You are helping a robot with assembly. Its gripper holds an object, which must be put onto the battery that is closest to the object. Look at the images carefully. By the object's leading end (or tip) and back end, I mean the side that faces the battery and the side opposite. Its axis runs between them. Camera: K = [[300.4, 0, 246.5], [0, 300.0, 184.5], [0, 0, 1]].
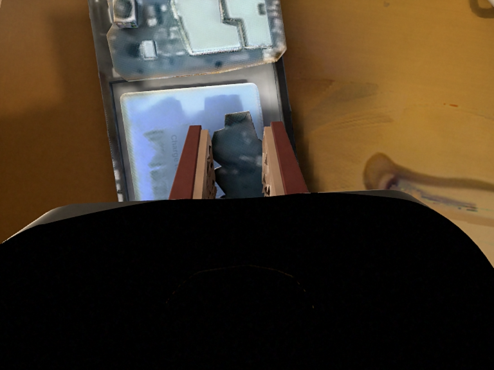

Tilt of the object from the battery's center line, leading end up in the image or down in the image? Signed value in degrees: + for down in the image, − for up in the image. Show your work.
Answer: Leading end at (241, 184)
10 mm back along its center line: (242, 188)
If it were straight, that would be at (241, 184)
The difference has a component of 4.1 px down in the image
At about 3.2 px/mm, that's 4.1 / 3.2 = 1.3 mm
Its back end leans asin(1.3 / 10) = 7° that way, so its leading end points up in the image
Answer: -7
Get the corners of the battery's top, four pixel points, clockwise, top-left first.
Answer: (117, 93), (256, 72), (285, 266), (147, 287)
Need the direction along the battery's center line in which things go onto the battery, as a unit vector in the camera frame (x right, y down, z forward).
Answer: [0.00, -0.02, 1.00]
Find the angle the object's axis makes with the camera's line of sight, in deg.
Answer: 8°
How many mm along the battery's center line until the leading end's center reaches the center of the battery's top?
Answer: Hard to tell when looking along the axis: about 3 to 16 mm. A look from the side would help.
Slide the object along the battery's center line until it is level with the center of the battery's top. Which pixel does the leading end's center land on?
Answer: (242, 183)
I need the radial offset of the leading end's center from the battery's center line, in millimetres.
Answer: 15.8 mm
